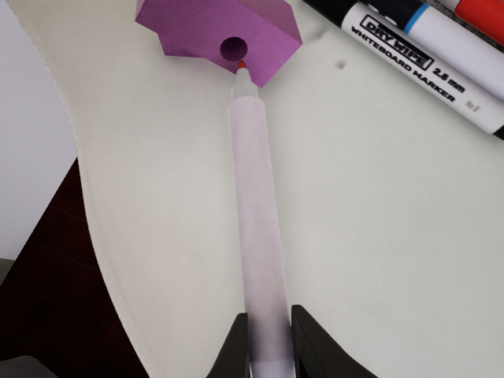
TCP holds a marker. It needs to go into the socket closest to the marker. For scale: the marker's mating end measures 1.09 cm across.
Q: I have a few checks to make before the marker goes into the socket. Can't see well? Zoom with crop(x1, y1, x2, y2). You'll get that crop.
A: crop(200, 0, 320, 120)
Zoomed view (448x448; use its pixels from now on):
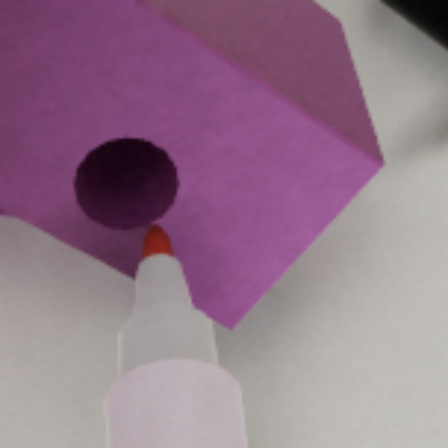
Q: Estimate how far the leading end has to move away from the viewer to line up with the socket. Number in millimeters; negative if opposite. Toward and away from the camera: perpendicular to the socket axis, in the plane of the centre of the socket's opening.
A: -4
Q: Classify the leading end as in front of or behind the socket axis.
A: behind
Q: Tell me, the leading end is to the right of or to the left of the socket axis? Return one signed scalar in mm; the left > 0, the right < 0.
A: -3
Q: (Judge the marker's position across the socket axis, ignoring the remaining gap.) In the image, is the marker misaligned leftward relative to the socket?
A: No
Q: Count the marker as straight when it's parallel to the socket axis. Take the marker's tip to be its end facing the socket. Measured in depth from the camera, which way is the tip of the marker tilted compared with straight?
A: Toward the camera
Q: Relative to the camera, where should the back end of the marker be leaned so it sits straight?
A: Toward the camera
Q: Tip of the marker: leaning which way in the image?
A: Right
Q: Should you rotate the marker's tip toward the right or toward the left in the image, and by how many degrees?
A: Toward the left, 2.3°
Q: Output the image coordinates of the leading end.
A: [155, 226]
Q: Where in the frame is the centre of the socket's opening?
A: [126, 185]
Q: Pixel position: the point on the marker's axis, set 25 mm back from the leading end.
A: [173, 410]
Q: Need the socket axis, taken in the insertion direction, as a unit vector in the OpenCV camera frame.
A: [-0.12, -0.84, 0.52]
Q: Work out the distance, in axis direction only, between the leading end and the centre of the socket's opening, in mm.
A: 3 mm
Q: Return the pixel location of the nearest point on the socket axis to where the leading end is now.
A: [128, 200]
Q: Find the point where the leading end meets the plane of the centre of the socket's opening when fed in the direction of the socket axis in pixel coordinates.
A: [152, 212]
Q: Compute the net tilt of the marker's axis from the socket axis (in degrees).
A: 11.6°
